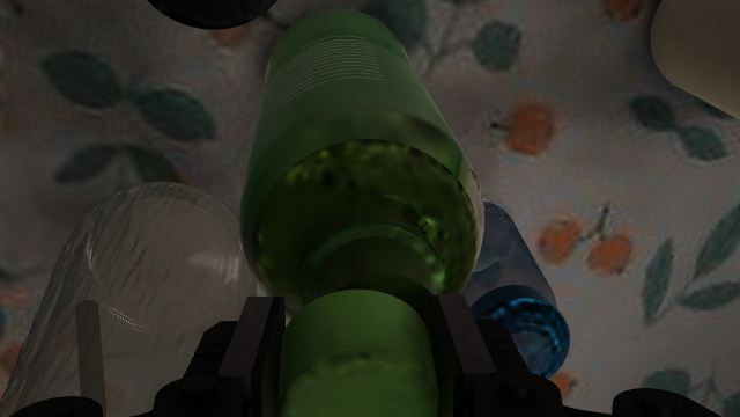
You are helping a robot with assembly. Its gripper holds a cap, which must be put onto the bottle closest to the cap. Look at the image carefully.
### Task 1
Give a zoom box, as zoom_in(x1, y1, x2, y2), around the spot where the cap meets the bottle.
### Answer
zoom_in(210, 57, 570, 417)
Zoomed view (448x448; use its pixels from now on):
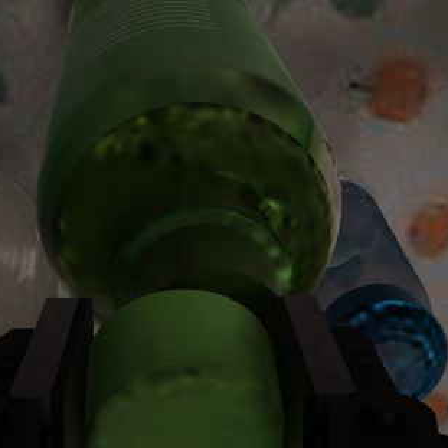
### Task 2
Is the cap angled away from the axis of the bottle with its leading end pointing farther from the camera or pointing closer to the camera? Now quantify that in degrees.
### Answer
Closer, 7°
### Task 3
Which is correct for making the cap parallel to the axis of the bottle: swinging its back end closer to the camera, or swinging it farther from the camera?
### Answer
Closer
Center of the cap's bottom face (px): (180, 364)
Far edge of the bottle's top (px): (220, 408)
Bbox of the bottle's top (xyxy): [131, 270, 292, 408]
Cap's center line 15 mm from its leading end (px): (185, 432)
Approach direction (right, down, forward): [-0.08, -0.40, 0.92]
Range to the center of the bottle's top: 16.4 cm
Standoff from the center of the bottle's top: 0.006 m
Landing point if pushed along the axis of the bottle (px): (178, 344)
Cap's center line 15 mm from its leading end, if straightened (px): (187, 423)
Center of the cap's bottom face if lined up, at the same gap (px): (215, 361)
